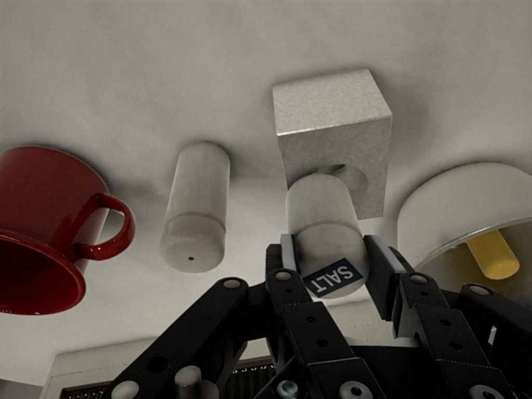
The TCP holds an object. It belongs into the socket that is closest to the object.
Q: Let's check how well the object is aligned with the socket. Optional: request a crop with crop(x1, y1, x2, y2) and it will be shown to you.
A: crop(190, 169, 420, 399)
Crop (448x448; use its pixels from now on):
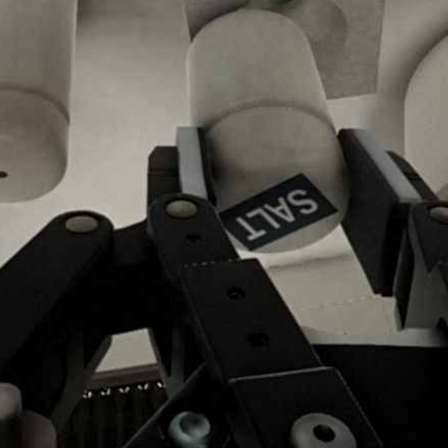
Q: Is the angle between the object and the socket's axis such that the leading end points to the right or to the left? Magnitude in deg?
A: 0.4° right
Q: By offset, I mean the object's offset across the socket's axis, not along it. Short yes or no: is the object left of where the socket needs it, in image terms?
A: Yes
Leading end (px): (247, 56)
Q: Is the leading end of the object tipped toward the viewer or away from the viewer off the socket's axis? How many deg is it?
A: 8.2° away
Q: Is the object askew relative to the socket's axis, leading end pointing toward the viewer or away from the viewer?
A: Away
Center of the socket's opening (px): (282, 40)
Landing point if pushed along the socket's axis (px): (245, 47)
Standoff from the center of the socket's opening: 4 mm
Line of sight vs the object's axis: 37.7°
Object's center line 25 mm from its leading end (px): (256, 112)
